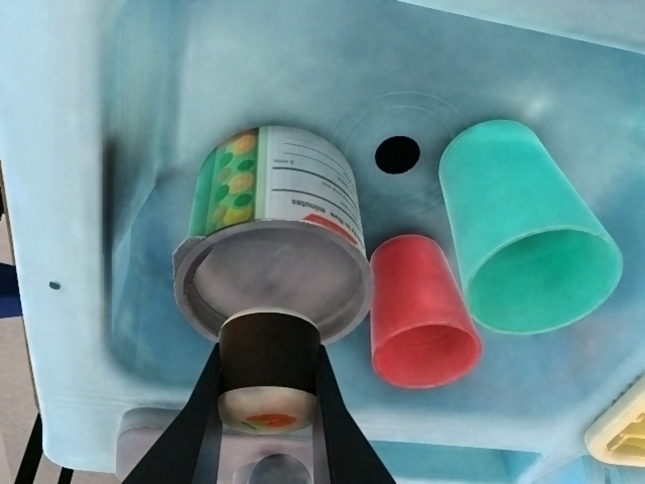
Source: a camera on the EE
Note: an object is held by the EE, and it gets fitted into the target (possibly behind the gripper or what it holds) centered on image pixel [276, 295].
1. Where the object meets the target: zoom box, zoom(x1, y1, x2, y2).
zoom(110, 154, 440, 484)
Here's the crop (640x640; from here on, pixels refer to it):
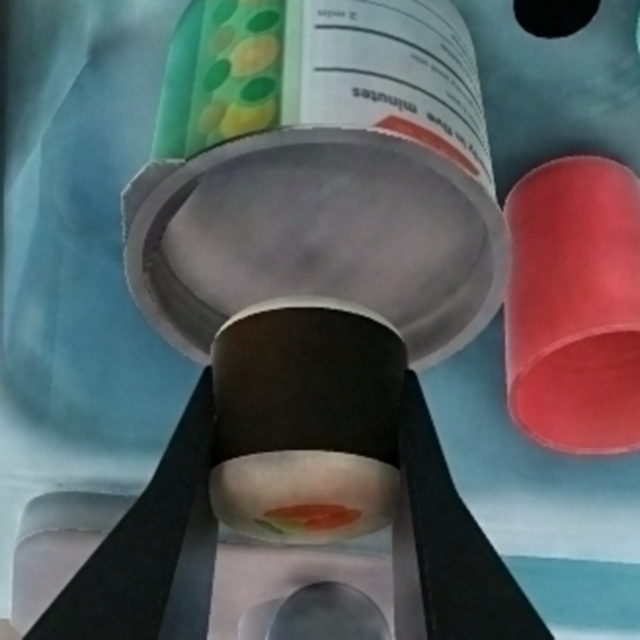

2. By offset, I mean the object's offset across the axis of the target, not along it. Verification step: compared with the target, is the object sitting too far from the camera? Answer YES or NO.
YES

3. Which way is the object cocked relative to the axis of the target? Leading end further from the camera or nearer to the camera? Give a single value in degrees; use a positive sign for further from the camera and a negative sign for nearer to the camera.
-15

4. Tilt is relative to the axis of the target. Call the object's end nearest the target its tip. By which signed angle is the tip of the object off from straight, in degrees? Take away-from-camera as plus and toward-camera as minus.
-15°

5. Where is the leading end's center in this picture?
[311, 330]

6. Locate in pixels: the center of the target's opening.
[321, 273]

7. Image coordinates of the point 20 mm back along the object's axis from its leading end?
[308, 445]

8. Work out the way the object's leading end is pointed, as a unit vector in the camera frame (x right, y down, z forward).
[-0.03, -0.84, 0.54]

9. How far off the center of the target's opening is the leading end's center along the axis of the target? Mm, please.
9.0 mm

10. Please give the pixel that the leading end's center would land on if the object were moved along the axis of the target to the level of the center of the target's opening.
[311, 290]

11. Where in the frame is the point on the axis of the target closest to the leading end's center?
[321, 313]

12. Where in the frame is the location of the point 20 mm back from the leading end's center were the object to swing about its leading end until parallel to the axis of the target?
[309, 429]
